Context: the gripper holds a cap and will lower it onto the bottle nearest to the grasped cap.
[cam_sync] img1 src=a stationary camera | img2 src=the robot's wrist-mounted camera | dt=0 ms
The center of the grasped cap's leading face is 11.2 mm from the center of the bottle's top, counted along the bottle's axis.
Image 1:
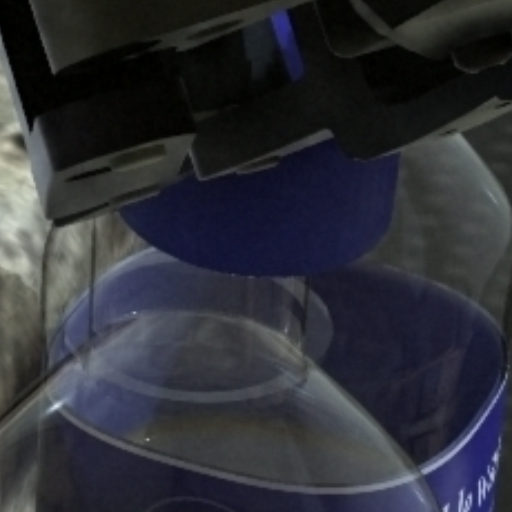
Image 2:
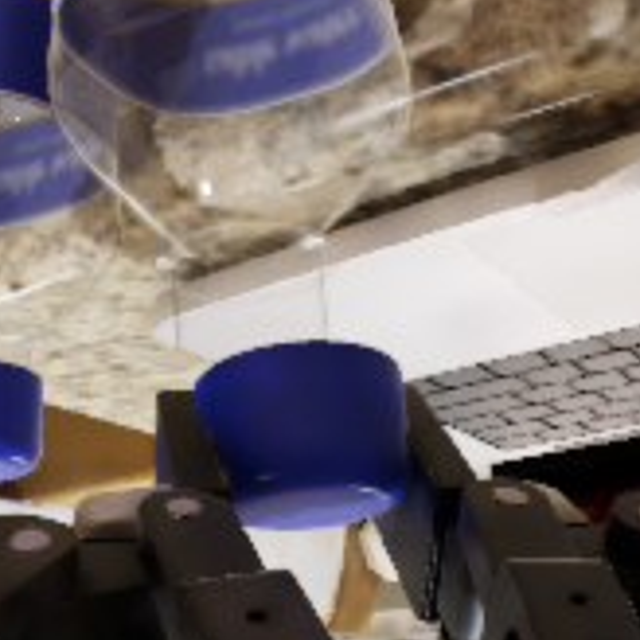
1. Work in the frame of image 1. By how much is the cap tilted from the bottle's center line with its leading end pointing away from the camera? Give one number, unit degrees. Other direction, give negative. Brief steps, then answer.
Leading end at (252, 199)
10 mm back along its center line: (261, 123)
If it were straight, that would be at (257, 120)
The difference has a component of 3.1 px towards the camera
At about 4.38 px/mm, that's 3.1 / 4.38 = 0.7 mm
Its tail end leans asin(0.7 / 10) = 4° that way, so its leading end points away from the camera
So: 4
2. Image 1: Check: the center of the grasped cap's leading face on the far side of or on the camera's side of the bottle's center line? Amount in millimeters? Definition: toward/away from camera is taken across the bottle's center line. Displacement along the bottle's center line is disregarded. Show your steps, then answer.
Image 1: leading end at (252, 199), bottle at (203, 218)
Image 2: leading end at (297, 381), bottle at (252, 344)
Let g be the gap along the axis, d the offset away from image 1's camera, and s the offset to the right in image 1
s ≈ 5.3 mm
In image 1 it looks 2.5 mm out along the axis: 0.87 g + 0.5 d = 2.5
In image 2 it looks 6.5 mm across the axis (right is positive): -0.7 d - 0.71 s = 6.5
Solving: g = 11.3 mm, d = -14.7 mm
So: Camera's side, 14.7 mm
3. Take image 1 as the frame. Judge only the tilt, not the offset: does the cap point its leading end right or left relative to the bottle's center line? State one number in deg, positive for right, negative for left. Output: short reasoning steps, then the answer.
Leading end at (252, 199)
10 mm back along its center line: (261, 123)
If it were straight, that would be at (257, 120)
The difference has a component of 3.6 px right
At about 9.14 px/mm, that's 3.6 / 9.14 = 0.4 mm
Its tail end leans asin(0.4 / 10) = 2° that way, so its leading end points left
So: -2
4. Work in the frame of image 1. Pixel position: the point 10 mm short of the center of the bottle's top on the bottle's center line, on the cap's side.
(208, 142)
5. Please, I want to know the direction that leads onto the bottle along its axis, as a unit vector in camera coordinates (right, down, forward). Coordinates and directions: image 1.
[-0.06, 0.85, 0.53]
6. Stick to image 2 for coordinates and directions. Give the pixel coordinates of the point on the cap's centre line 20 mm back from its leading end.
(309, 510)
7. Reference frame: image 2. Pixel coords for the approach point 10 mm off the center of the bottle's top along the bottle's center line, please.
(256, 402)
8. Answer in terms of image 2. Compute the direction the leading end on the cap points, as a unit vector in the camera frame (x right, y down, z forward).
[-0.02, -0.95, 0.30]
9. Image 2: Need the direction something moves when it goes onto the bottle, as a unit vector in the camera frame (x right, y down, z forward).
[-0.02, -0.98, 0.22]
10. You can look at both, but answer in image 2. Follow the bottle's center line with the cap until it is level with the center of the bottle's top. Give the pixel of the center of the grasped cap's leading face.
(292, 311)
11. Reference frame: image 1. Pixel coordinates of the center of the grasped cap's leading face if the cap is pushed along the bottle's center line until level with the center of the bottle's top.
(246, 286)
